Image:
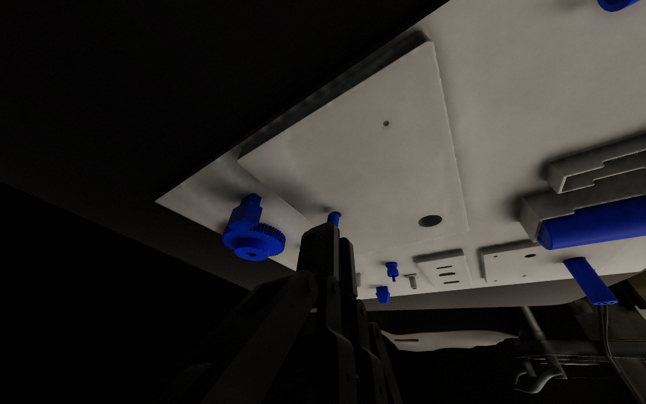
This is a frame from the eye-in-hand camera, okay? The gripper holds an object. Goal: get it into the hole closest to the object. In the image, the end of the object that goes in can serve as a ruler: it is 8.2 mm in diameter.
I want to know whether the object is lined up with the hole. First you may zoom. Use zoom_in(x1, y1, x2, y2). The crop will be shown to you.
zoom_in(270, 150, 370, 250)
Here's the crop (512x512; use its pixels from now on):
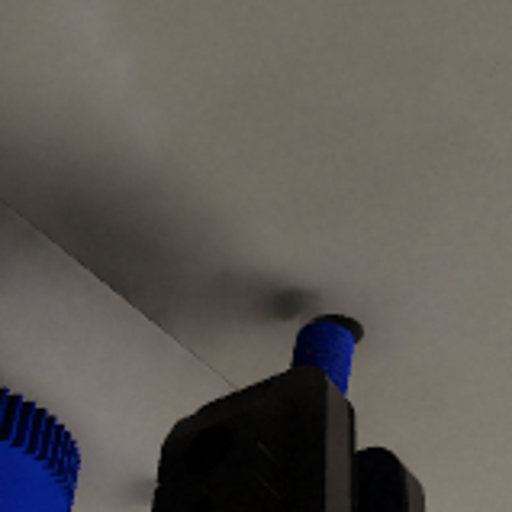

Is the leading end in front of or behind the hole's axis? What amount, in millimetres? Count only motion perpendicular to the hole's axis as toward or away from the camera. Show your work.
Leading end at [325, 339], hole at [332, 332]
Gap along the axis ≈ 5.4 mm
Pushed straight in, it lands at [325, 308]
Its miss has a component of 24.5 px toward the viewer
Scale that way ≈ 3.93 px/mm
Offset = 24.5 / 3.93 = 6.2 mm
Answer: 6.2 mm in front
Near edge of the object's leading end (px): [325, 320]
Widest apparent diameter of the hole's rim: 60 px
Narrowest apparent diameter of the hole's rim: 34 px
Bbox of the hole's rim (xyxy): [302, 315, 362, 349]
